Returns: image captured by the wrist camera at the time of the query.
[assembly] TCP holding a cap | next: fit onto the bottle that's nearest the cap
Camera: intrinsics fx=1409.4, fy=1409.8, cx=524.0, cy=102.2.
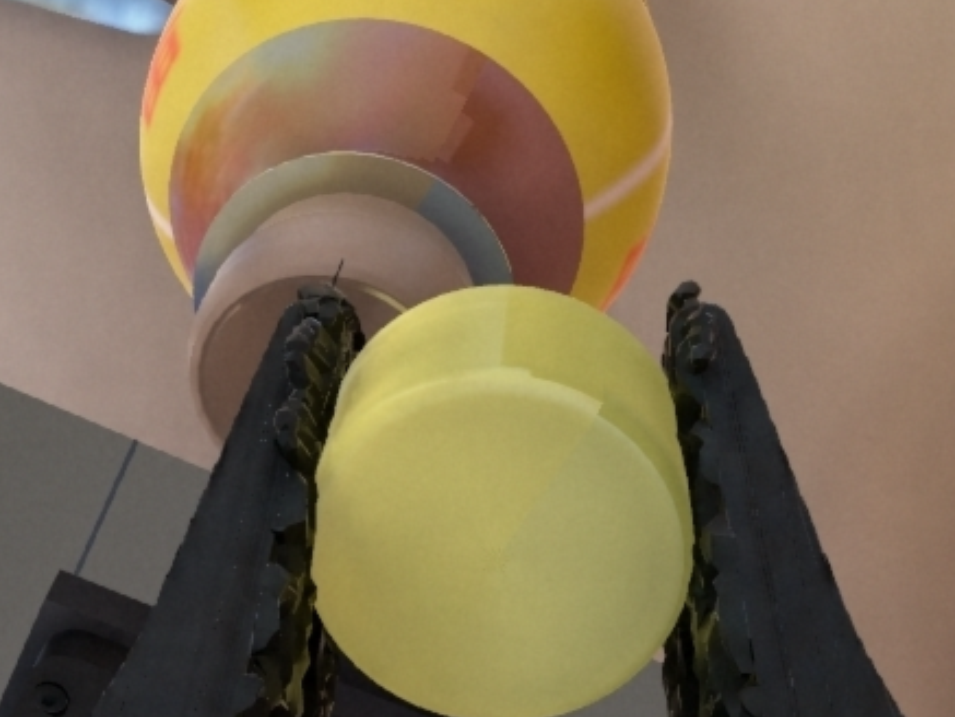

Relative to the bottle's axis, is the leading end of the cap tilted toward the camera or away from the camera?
away
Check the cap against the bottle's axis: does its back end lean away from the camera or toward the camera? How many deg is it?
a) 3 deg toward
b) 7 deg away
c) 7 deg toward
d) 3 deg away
c
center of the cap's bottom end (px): (506, 450)
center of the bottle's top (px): (324, 390)
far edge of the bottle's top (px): (303, 502)
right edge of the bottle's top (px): (460, 418)
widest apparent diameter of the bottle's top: 277 px
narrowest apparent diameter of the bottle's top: 234 px
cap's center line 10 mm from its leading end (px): (500, 511)
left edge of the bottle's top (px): (188, 361)
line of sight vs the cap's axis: 28 deg
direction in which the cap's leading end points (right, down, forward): [0.03, -0.24, 0.97]
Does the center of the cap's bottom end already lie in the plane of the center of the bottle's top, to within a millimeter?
no
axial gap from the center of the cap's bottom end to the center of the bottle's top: 7.1 mm
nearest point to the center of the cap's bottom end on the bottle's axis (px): (309, 435)
